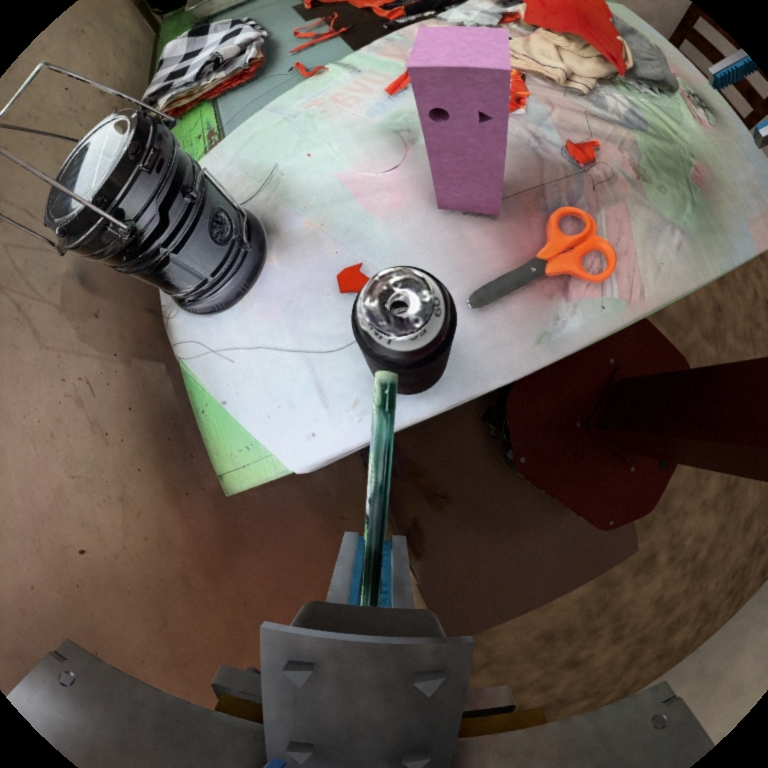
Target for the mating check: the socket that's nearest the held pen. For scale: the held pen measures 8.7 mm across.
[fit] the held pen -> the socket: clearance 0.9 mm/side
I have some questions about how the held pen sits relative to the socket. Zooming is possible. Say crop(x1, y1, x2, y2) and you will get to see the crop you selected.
crop(250, 40, 700, 490)
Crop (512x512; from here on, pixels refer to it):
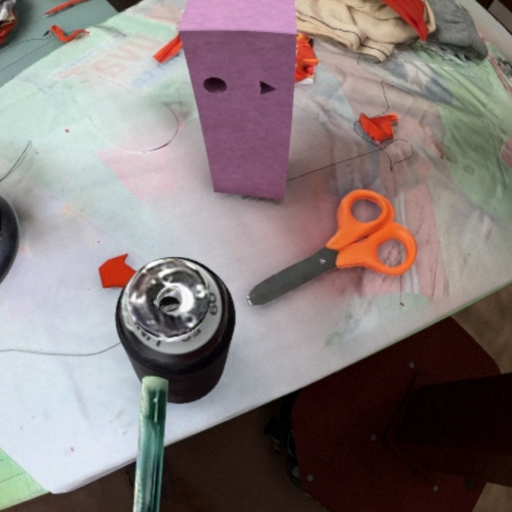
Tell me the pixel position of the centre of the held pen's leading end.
[155, 376]
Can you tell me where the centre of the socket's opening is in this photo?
[215, 85]
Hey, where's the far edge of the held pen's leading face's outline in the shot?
[155, 377]
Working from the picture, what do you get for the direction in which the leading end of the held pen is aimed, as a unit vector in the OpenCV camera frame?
[0.07, -1.00, -0.02]
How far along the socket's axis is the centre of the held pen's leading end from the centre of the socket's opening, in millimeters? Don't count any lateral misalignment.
133.8 mm
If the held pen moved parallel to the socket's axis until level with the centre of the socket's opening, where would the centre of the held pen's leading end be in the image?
[210, 87]
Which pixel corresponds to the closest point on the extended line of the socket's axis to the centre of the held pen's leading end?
[161, 377]
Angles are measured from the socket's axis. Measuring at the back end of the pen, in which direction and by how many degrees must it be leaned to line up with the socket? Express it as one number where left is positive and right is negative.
+7°
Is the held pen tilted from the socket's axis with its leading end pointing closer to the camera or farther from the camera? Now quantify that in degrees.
closer, 3°
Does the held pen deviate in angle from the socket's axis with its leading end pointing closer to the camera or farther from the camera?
closer
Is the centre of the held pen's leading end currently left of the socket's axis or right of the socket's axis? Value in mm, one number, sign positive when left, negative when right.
1.9
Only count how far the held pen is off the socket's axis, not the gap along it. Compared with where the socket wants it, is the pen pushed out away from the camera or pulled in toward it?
Pushed out
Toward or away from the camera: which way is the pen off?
Away from the camera
